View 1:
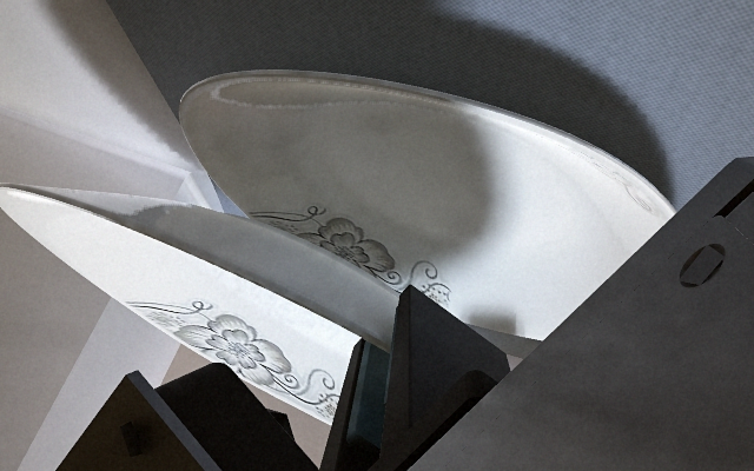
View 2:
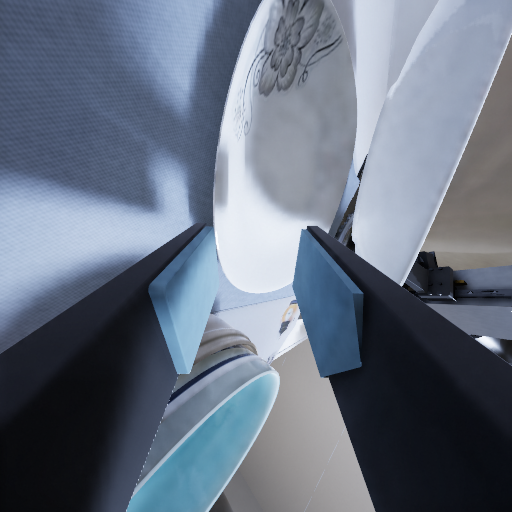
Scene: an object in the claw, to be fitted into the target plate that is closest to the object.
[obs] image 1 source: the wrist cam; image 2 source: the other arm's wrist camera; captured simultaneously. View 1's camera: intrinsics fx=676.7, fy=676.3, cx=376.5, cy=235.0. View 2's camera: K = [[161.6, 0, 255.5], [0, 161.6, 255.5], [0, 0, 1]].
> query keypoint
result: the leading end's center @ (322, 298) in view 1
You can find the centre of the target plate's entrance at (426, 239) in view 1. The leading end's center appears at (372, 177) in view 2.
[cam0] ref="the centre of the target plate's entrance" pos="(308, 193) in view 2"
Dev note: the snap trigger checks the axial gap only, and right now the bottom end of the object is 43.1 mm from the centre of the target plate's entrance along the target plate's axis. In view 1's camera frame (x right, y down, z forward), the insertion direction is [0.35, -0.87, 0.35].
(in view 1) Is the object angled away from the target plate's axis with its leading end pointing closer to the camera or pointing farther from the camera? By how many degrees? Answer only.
1° farther
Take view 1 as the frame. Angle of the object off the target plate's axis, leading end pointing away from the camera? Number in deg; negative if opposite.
1
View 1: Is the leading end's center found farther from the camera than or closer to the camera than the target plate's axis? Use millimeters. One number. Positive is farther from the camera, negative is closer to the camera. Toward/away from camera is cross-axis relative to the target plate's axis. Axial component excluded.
-11.2
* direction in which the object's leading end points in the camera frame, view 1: [0.45, -0.82, 0.36]
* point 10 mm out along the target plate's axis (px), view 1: (418, 260)
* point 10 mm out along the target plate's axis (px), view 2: (318, 194)
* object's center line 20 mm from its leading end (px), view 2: (402, 177)
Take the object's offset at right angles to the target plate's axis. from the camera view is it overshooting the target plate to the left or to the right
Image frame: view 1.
to the left
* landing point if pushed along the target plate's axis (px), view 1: (362, 203)
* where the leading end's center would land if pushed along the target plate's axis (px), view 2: (324, 175)
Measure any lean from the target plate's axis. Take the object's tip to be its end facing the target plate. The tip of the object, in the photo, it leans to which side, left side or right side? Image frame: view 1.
right
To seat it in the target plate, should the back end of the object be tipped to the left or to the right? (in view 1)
right
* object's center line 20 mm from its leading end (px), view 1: (297, 343)
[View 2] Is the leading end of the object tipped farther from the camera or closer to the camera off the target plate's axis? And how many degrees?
4° closer
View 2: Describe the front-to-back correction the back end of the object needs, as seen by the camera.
Leaning toward the camera
